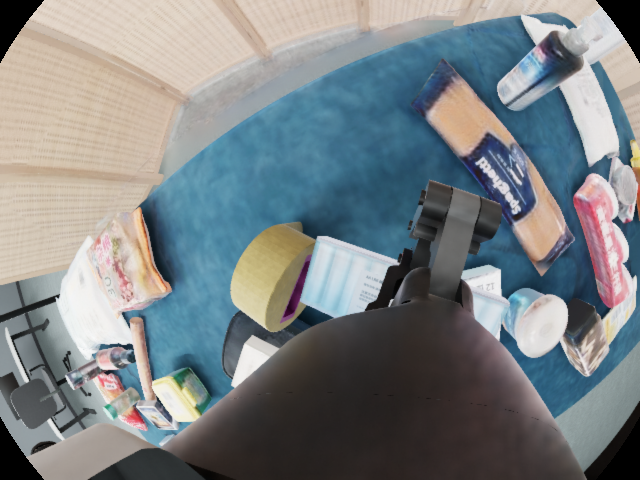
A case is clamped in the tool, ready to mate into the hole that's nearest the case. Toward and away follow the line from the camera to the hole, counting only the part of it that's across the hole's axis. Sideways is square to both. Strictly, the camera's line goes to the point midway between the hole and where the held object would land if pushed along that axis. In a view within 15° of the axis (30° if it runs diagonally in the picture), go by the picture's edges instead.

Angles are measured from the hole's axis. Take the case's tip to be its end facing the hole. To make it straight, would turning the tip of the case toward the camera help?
Yes
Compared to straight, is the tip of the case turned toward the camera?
No
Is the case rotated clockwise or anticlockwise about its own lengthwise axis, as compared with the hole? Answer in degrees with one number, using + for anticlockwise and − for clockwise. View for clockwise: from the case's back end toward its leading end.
2
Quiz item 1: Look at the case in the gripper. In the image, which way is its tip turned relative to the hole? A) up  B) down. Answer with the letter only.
B
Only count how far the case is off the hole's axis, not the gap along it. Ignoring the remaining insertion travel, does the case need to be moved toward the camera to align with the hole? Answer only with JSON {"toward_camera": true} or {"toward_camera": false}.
{"toward_camera": false}
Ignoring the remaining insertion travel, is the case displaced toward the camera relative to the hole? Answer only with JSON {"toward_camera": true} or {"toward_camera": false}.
{"toward_camera": true}
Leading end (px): (311, 268)
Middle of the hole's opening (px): (299, 289)
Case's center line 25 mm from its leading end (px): (340, 279)
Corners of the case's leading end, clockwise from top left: (316, 235), (325, 235), (307, 297), (298, 301)
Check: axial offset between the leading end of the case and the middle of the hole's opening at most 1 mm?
No
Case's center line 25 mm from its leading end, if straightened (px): (339, 283)
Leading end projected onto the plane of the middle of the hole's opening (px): (298, 261)
